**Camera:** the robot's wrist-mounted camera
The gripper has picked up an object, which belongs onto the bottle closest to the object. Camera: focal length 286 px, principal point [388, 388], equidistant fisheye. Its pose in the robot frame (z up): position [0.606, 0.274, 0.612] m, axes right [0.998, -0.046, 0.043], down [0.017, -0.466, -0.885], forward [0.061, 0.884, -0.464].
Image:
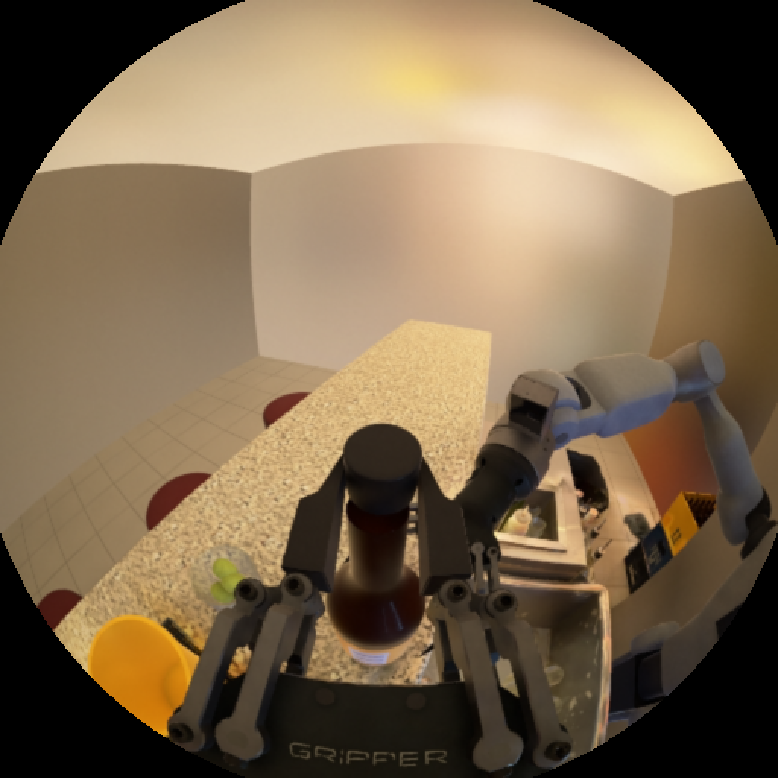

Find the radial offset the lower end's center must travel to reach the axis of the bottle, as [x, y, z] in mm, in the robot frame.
[-1.5, -8.2, 0.0]
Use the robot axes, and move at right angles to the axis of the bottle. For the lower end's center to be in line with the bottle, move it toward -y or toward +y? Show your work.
Move to the right ≈ -1.1 mm, along [1.00, -0.05, 0.00]
Move away from the viewer ≈ -8.2 mm, along [0.05, 1.00, 0.00]
y: -1.1 × -0.05 + -8.2 × 1.0 = -8.1 mm
Answer: -y
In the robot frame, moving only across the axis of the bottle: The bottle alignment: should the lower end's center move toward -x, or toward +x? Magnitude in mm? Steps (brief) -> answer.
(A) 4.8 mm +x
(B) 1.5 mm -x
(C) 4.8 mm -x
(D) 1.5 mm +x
Move to the right ≈ -1.1 mm, along [1.00, -0.05, 0.00]
Move away from the viewer ≈ -8.2 mm, along [0.05, 1.00, 0.00]
x: -1.1 × 1.0 + -8.2 × 0.05 = -1.5 mm
Answer: B
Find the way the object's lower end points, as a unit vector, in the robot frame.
[0.01, 0.12, -0.99]
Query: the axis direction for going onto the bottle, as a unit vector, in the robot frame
[0.00, 0.00, -1.00]
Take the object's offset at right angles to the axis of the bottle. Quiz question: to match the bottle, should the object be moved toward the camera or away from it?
Toward it
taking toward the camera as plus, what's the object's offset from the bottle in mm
-8.2 mm
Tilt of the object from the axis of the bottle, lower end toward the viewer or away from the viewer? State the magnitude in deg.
7° away
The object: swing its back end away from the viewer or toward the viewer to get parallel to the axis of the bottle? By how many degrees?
7° away
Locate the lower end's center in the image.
[381, 485]
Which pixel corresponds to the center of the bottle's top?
[378, 506]
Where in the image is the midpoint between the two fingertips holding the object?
[382, 453]
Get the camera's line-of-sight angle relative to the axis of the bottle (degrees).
39
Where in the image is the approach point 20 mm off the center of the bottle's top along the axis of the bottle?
[379, 475]
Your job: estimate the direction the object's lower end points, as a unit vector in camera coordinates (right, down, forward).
[-0.04, 0.83, 0.56]
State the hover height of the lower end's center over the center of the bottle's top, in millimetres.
5.5
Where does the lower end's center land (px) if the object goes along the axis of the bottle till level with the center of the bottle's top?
[381, 493]
